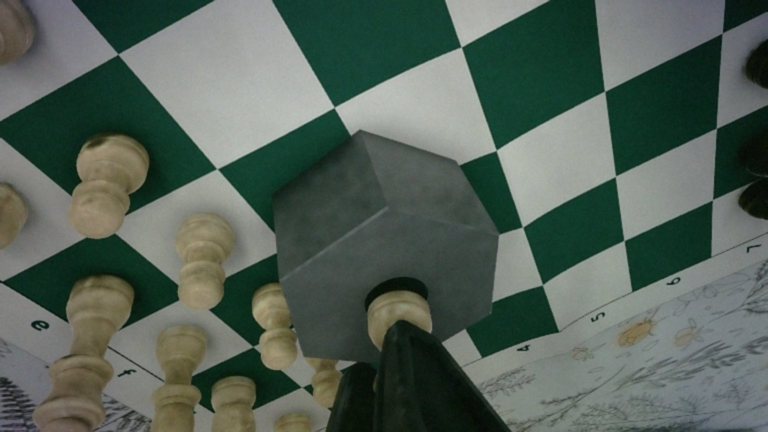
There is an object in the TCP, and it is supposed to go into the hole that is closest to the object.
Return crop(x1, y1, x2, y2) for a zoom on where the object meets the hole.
crop(310, 250, 440, 380)
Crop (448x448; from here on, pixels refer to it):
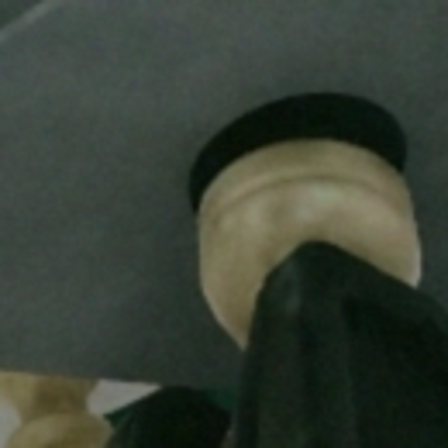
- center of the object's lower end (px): (304, 213)
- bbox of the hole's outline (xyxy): [188, 93, 406, 245]
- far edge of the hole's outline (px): (318, 237)
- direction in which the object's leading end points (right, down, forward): [-0.05, -0.57, 0.82]
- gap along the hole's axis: 2.2 mm
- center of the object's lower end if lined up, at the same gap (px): (305, 193)
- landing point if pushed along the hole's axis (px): (298, 192)

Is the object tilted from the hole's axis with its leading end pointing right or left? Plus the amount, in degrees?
right, 8 deg

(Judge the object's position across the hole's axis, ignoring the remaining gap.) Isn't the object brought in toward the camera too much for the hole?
No

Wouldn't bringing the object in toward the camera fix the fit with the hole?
Yes

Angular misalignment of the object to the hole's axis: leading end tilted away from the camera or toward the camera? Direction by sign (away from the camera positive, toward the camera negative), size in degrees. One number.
7
